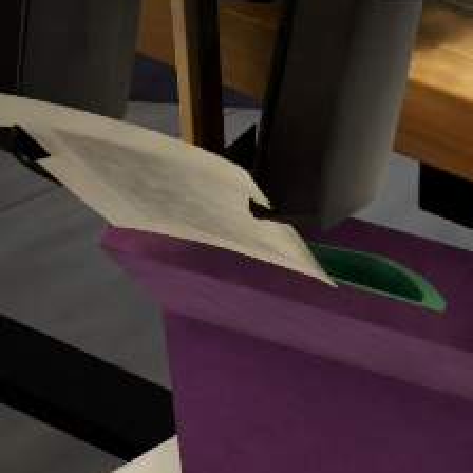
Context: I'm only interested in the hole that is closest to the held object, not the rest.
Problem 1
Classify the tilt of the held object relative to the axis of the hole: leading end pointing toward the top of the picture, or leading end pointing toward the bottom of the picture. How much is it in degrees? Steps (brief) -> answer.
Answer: Leading end at [227, 253]
30 mm back along its center line: [132, 155]
If it were straight, that would be at [139, 137]
The difference has a component of 18.2 px toward the bottom of the picture
At about 10.42 px/mm, that's 18.2 / 10.42 = 1.7 mm
Its tail end leans asin(1.7 / 30) = 3° that way, so its leading end points toward the top of the picture
=> 3 deg up
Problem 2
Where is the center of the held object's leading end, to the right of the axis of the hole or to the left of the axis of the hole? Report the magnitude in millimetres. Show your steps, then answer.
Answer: Leading end at [227, 253], hole at [308, 254]
Gap along the axis ≈ 2.6 mm
Pushed straight in, it lands at [233, 261]
Its miss has a component of 75.0 px left
Scale that way ≈ 8.8 px/mm
Offset = 75.0 / 8.8 = 8.5 mm
=> 8.5 mm left
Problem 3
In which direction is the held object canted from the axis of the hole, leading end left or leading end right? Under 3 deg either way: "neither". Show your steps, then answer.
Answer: Leading end at [227, 253]
30 mm back along its center line: [132, 155]
If it were straight, that would be at [139, 137]
The difference has a component of 5.8 px left
At about 11.09 px/mm, that's 5.8 / 11.09 = 0.5 mm
Its tail end leans asin(0.5 / 30) = 1° that way, so its leading end points right
=> neither
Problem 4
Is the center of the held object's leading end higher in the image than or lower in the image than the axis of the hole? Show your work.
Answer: Leading end at [227, 253], hole at [308, 254]
Gap along the axis ≈ 2.6 mm
Pushed straight in, it lands at [233, 261]
Its miss has a component of 6.1 px toward the bottom of the picture
Scale that way ≈ 8.41 px/mm
Offset = 6.1 / 8.41 = 0.7 mm
=> lower
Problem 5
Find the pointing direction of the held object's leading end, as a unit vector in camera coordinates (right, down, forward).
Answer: [0.06, 0.19, 0.98]
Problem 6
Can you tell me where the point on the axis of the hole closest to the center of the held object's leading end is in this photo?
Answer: [304, 245]
